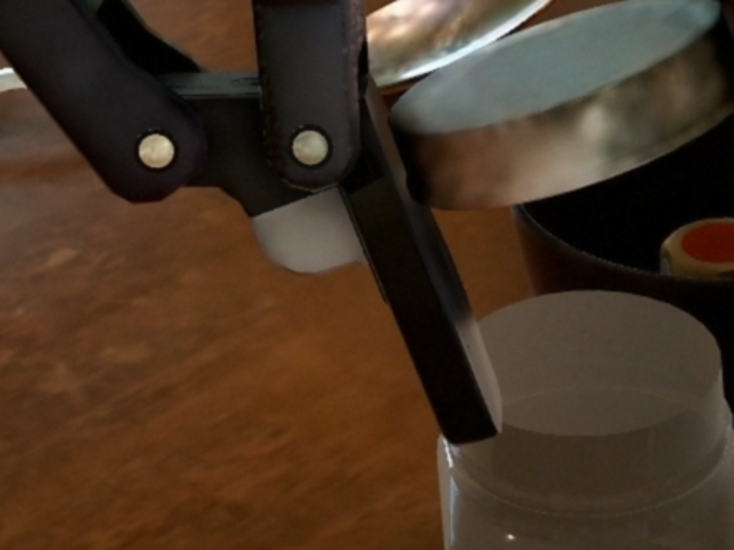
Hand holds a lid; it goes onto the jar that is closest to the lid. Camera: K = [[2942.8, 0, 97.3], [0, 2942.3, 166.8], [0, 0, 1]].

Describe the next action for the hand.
Tilt the lid's top 15° right and 13° towards the camera, pivoting on its leading end. Shift the lid 8.7 mm away from the camera. Then slide it straight on.

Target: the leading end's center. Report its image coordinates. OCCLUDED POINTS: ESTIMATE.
(578, 137)

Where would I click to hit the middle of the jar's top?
(584, 359)

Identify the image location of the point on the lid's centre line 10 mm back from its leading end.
(553, 64)

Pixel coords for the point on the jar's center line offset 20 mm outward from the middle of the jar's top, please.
(577, 232)

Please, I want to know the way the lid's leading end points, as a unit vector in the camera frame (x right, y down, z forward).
[0.36, 0.91, 0.22]

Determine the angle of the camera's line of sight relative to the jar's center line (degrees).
57°

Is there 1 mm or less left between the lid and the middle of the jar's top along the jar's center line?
No

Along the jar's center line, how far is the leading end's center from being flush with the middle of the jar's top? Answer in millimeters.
39.3 mm

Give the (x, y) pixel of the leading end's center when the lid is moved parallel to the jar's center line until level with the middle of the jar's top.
(592, 394)

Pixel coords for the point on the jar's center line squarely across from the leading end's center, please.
(570, 105)
